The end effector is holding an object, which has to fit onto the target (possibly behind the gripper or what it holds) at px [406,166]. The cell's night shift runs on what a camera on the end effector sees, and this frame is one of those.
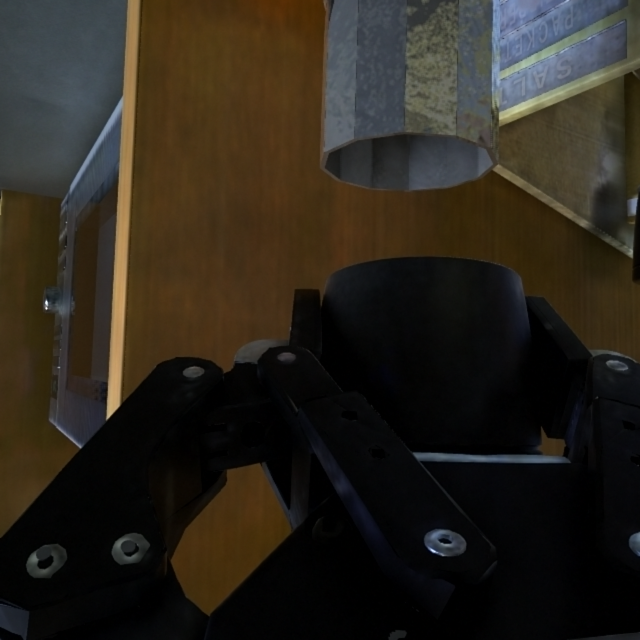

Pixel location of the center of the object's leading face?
(420, 281)
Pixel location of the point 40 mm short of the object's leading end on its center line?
(421, 433)
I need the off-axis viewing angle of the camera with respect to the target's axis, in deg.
71°
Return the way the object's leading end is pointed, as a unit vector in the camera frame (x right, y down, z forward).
[0.02, -0.98, 0.17]
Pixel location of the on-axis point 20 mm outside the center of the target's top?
(406, 235)
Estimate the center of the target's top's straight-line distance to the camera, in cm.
18.0 cm
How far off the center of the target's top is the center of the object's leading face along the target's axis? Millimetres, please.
34 mm
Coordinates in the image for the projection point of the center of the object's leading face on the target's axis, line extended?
(405, 285)
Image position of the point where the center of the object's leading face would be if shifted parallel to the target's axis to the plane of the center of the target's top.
(422, 157)
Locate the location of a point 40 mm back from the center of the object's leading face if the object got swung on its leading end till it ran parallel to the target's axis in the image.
(419, 432)
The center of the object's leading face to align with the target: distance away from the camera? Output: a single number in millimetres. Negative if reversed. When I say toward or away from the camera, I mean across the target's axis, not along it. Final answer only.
7
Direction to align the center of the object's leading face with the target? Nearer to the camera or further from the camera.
further
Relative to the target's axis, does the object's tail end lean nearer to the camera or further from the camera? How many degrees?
nearer, 5°
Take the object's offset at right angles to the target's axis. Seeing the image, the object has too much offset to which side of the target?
The right
